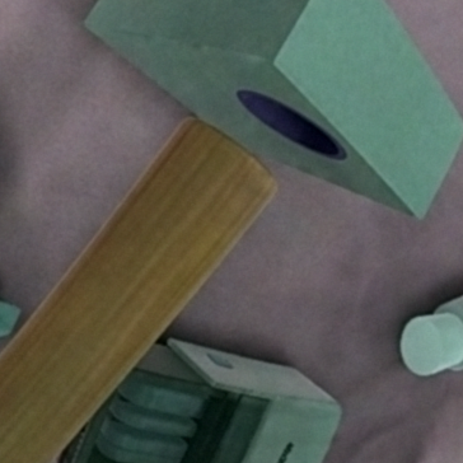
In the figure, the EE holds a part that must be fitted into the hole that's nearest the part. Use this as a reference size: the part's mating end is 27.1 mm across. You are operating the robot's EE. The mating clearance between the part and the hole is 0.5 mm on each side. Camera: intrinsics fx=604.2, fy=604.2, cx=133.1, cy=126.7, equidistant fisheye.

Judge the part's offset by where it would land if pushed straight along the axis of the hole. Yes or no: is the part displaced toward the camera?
Yes
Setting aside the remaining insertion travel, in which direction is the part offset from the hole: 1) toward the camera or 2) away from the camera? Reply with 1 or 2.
1
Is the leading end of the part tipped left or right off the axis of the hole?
right
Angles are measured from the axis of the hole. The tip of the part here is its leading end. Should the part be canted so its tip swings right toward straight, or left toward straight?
Left
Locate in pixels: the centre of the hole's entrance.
[291, 126]
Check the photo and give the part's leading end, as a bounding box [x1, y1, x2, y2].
[188, 113, 280, 184]
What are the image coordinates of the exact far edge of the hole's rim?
[284, 135]
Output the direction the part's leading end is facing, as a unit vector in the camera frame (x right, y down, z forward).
[0.62, -0.78, 0.07]
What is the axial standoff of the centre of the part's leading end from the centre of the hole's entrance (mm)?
15
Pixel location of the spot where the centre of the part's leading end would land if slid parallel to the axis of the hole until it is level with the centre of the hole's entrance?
[266, 97]
